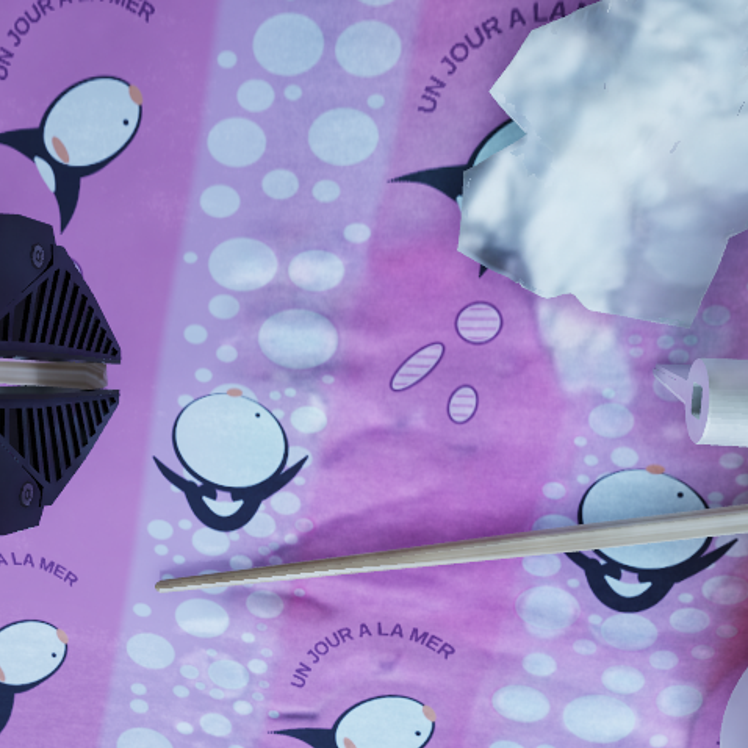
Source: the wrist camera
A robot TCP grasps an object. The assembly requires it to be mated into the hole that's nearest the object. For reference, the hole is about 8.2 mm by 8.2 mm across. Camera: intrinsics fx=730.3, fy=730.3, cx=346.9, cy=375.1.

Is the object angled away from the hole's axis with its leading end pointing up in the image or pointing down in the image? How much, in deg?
0°
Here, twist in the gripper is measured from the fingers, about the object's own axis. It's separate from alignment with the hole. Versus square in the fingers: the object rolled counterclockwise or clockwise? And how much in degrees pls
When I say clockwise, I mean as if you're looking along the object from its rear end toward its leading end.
Hard to tell from this view: probably between 14° clockwise and 14° counterclockwise. I'd look again from closer, or from another side.
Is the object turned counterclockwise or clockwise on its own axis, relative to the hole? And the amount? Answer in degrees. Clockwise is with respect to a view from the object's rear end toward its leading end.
Unclear from this view: somewhere between 7° clockwise and 22° counterclockwise. A closer look or another angle would help.
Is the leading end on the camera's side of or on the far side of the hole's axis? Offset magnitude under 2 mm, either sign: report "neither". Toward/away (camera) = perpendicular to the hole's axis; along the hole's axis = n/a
camera's side
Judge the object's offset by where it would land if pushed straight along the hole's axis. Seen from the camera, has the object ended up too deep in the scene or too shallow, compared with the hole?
Too shallow
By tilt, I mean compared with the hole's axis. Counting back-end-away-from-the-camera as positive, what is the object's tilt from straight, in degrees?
23 degrees
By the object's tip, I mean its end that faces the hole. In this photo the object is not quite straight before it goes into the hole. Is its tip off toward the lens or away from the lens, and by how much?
Toward the lens, 23°
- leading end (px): [101, 376]
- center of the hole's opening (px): [696, 400]
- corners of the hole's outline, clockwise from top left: [693, 381], [702, 386], [699, 421], [690, 413]
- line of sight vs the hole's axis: 75°
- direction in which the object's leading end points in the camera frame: [0.83, 0.03, -0.55]
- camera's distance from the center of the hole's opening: 19.5 cm
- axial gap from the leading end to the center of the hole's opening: 151 mm
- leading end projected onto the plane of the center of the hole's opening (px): [707, 404]
